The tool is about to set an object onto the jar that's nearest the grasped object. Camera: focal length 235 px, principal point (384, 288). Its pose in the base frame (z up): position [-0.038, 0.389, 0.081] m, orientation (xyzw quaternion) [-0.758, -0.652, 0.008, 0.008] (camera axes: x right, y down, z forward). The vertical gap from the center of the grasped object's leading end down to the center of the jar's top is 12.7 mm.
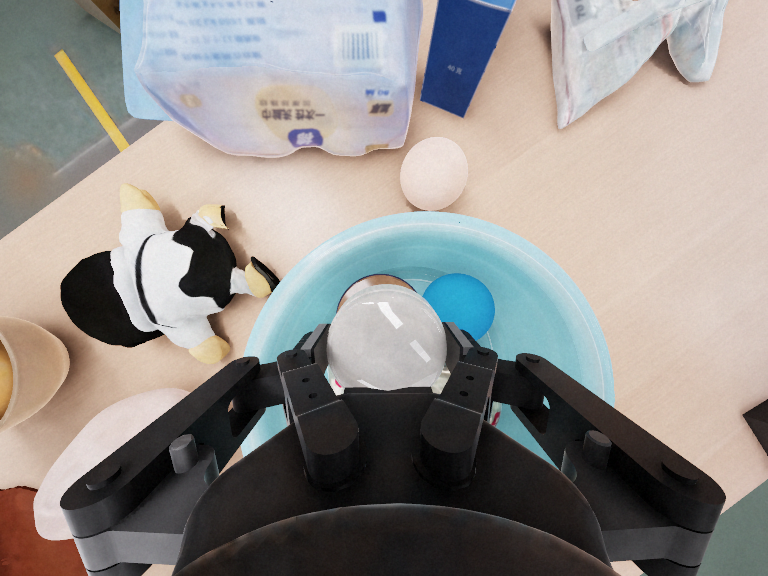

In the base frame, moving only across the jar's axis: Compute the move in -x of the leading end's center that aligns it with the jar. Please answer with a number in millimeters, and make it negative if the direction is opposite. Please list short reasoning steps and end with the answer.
Move right ≈ -4.2 mm, along [0.15, 0.99, 0.00]
Move down in the image ≈ -9.1 mm, along [0.99, -0.15, 0.00]
x: -4.2 × 0.15 + -9.1 × 0.99 = -9.6 mm
Final answer: 9.6
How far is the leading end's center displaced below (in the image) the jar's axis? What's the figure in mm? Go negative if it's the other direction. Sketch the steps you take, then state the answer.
Leading end at (386, 336), jar at (380, 320)
Gap along the axis ≈ 12.7 mm
Pushed straight on, it lands at (386, 333)
Its miss has a component of 13.0 px down in the image
Scale that way ≈ 1.43 px/mm
Offset = 13.0 / 1.43 = 9.1 mm
Final answer: 9.1
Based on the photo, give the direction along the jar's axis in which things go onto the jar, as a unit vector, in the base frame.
[0.00, 0.00, -1.00]
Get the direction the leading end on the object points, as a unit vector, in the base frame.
[-0.23, 0.03, -0.97]
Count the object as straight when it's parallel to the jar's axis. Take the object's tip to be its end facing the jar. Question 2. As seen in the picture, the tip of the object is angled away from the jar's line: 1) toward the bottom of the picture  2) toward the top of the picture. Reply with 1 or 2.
2
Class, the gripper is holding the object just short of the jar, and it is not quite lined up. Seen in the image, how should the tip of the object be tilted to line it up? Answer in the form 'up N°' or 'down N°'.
down 13°
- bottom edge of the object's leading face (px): (386, 385)
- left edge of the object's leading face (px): (332, 336)
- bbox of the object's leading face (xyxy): [332, 283, 440, 385]
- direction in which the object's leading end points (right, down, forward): [0.00, -0.21, 0.98]
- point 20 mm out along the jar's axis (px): (379, 324)
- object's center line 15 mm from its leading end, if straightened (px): (386, 341)
